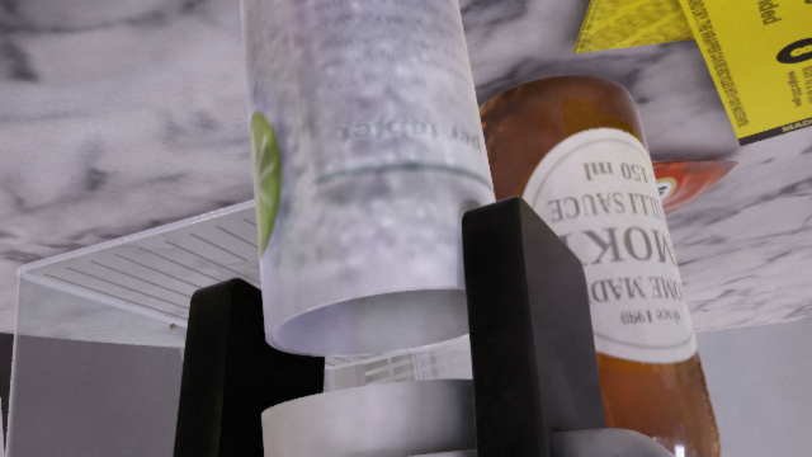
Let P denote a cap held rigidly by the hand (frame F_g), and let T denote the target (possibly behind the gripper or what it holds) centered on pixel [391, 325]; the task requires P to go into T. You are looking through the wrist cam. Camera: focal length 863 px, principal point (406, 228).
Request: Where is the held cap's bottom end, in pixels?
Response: (378, 402)
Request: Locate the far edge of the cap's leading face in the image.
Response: (381, 415)
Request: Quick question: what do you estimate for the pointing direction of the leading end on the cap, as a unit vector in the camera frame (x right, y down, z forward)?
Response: [-0.13, -0.94, 0.32]
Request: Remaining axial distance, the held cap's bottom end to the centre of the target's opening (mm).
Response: 8.5 mm
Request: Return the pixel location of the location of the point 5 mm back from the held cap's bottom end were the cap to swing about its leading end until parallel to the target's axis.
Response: (383, 445)
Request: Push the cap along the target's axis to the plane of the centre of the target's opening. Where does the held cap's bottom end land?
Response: (370, 332)
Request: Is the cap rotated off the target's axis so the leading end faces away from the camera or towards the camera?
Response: towards
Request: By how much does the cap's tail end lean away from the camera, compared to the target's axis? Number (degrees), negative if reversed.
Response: 2
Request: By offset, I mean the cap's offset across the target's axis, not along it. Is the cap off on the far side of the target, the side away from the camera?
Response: Yes
